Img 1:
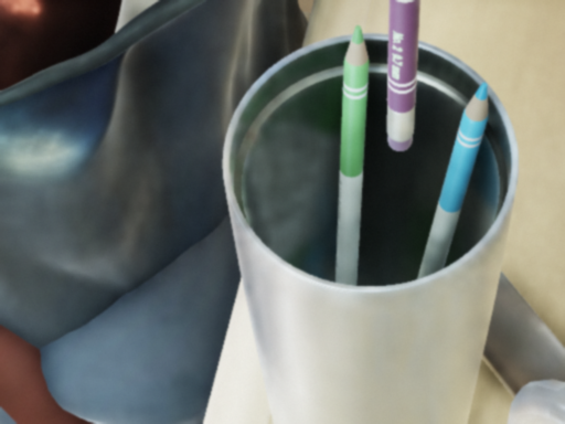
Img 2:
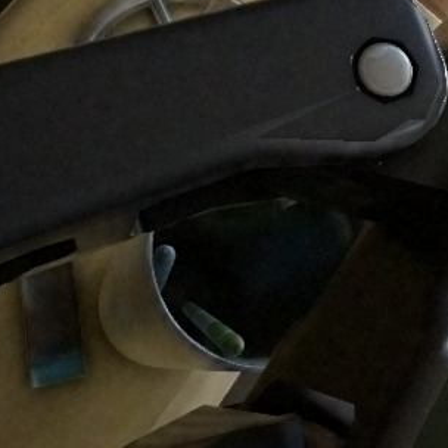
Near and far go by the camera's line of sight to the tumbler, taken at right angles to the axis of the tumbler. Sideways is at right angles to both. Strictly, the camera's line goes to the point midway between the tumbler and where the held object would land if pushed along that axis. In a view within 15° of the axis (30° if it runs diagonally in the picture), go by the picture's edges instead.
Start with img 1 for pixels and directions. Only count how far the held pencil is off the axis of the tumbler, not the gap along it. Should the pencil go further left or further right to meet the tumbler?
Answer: left
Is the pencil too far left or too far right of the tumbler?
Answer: right
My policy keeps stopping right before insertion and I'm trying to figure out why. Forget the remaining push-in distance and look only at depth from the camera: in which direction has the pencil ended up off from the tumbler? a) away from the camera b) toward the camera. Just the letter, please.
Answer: b
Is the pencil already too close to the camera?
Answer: Yes
